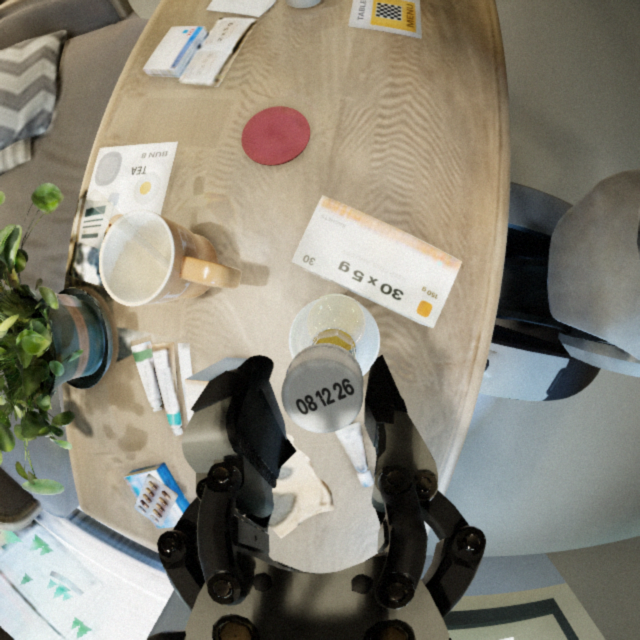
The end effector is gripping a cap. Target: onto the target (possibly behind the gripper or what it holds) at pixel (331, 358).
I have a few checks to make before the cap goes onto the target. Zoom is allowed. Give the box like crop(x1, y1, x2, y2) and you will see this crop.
crop(260, 280, 400, 420)
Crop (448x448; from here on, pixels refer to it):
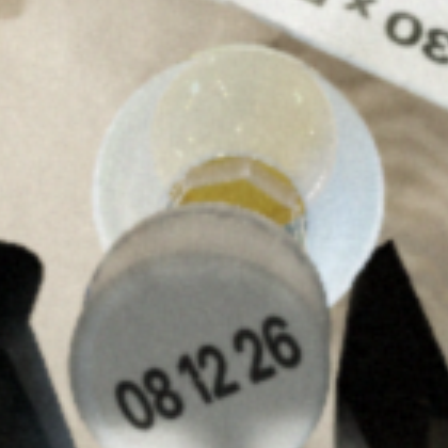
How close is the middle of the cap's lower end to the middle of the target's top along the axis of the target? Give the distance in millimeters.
Can't tell exactly when looking along the axis: probably 21 to 38 mm. A look from the side would settle it.
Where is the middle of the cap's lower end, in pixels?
(207, 317)
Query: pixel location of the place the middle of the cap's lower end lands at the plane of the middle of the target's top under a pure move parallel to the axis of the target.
(215, 267)
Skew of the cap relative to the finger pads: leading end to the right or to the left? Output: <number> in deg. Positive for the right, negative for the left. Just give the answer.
0
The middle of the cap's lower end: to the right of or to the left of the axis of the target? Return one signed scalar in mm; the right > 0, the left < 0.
-2.0
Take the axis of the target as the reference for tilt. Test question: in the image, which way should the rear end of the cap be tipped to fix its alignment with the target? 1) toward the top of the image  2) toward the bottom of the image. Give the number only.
1
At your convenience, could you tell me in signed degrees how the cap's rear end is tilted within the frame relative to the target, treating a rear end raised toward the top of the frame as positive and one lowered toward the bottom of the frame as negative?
-4°
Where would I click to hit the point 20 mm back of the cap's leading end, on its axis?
(198, 375)
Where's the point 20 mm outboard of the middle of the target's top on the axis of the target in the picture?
(225, 280)
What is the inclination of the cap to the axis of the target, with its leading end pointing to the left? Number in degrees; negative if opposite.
-1
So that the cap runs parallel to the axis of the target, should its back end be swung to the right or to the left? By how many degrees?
right, 1 deg
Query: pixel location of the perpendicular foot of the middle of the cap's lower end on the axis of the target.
(223, 298)
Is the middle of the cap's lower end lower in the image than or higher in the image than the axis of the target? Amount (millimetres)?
lower, 2.6 mm
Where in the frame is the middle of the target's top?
(228, 251)
